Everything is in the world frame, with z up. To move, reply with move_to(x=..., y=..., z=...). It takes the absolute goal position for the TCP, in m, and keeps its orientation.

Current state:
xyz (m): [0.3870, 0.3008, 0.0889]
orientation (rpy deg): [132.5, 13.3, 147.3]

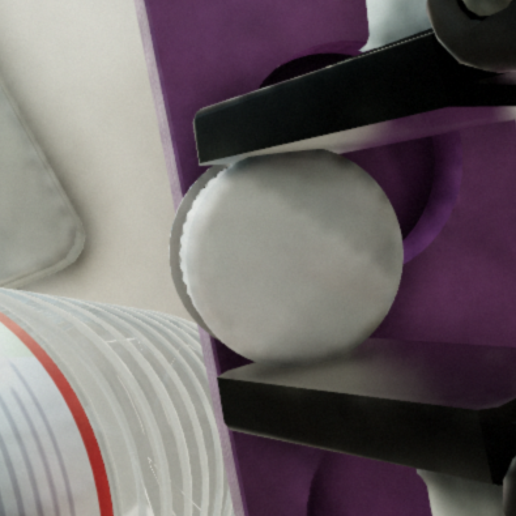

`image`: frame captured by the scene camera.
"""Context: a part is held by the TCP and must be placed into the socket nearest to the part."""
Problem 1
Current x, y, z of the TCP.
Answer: [0.3870, 0.3008, 0.0889]
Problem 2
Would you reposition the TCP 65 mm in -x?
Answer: move_to(x=0.3220, y=0.3008, z=0.0889)
